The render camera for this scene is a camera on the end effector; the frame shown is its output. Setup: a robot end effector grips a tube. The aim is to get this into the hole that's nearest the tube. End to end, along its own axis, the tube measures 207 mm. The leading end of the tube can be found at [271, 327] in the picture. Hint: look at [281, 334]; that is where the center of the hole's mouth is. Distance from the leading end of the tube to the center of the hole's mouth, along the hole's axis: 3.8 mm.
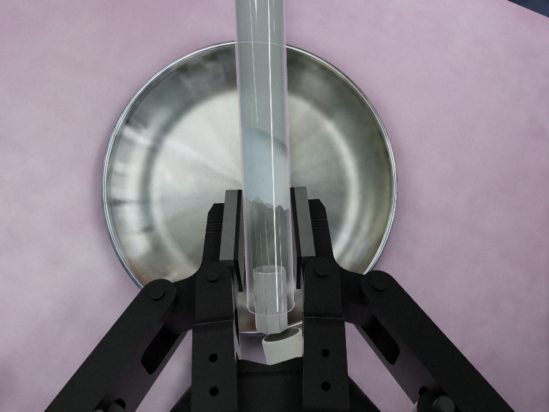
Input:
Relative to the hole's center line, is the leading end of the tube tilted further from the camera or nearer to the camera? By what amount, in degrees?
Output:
Further, 12°
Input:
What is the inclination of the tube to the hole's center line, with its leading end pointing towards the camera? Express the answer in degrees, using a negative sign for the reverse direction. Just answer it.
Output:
-12
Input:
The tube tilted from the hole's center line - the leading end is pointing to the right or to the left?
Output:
Left
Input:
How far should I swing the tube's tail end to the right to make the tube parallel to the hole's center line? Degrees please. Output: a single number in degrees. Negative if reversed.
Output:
-12
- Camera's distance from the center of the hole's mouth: 18.6 cm
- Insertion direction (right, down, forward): [0.26, 0.96, -0.05]
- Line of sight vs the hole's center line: 76°
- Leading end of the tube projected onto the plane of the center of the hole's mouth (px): [273, 335]
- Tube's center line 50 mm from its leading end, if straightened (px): [242, 217]
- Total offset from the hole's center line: 4.3 mm
